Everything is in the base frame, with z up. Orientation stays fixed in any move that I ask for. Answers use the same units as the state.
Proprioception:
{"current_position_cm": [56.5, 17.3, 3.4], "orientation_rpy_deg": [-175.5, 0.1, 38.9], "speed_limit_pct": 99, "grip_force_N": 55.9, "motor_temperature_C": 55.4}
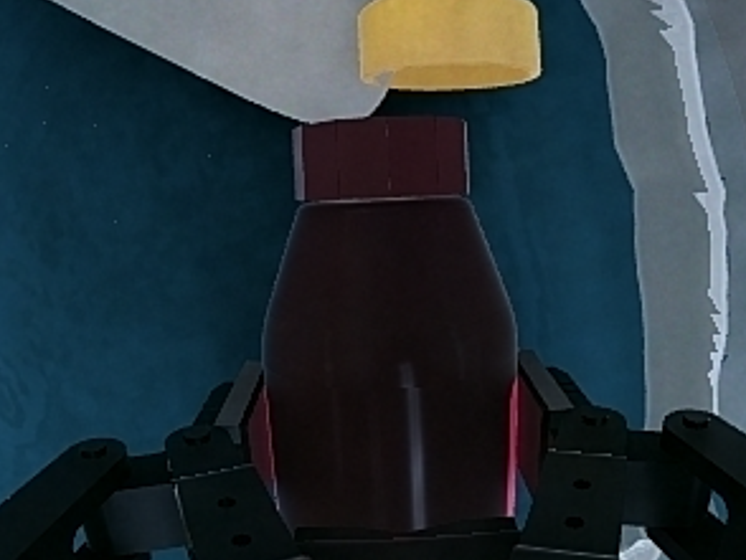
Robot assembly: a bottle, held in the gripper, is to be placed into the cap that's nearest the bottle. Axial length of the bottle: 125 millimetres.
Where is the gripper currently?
[56.5, 17.3, 3.4]
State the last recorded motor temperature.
55.4 C
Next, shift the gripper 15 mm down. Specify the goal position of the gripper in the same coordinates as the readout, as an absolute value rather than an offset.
[56.5, 17.3, 1.9]
